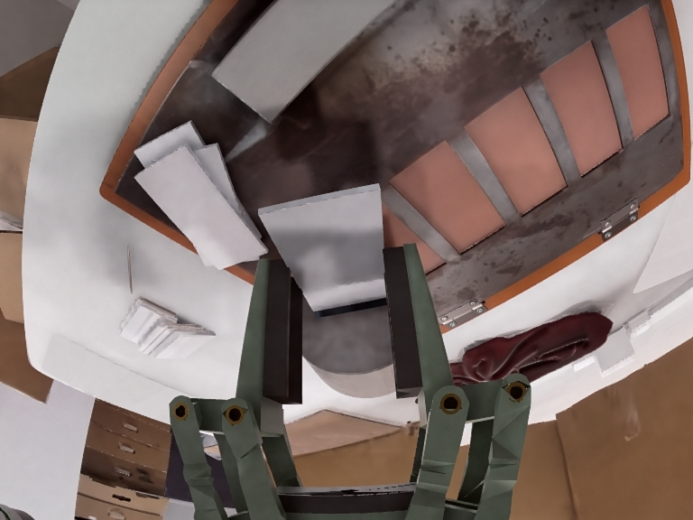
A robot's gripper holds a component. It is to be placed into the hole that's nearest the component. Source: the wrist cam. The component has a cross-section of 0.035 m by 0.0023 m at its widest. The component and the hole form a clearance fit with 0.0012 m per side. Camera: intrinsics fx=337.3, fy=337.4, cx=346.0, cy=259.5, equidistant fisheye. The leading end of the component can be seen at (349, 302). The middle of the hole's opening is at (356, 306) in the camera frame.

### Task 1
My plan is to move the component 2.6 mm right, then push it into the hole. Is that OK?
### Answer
No. Swing the component's tail end 2° left and 13° away from the camera, pivoting on its leading end. Turn it 3° clockwise, as seen from its tail end. Then make that move, and slide it straight in.
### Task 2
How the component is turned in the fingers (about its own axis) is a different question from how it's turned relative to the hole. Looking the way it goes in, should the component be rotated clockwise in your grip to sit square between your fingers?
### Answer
Yes
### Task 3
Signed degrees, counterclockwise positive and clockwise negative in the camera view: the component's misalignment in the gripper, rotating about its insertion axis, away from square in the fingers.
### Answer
6°
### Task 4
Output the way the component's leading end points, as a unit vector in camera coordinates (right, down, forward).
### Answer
[0.12, 0.49, 0.86]
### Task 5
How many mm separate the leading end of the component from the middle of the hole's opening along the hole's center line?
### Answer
5.0 mm
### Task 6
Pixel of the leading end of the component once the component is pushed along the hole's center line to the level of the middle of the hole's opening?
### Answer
(351, 308)
